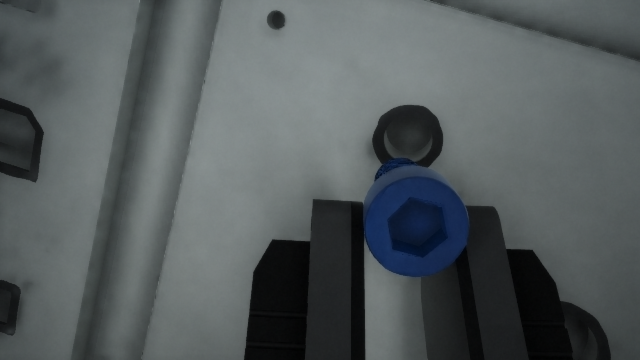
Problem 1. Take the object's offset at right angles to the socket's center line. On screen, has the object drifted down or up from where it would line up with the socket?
Down
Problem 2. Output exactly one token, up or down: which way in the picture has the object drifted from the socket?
down
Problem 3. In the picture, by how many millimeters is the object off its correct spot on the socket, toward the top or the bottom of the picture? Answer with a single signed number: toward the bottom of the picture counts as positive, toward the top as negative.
+4.3 mm
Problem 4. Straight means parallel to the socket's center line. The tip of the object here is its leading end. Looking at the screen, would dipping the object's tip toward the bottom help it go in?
No
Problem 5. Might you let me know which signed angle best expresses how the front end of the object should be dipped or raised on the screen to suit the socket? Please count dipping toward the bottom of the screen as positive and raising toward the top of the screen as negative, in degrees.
-3°
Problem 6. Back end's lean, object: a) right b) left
a
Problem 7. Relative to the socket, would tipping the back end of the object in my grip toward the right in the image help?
No
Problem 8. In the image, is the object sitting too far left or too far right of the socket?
Left
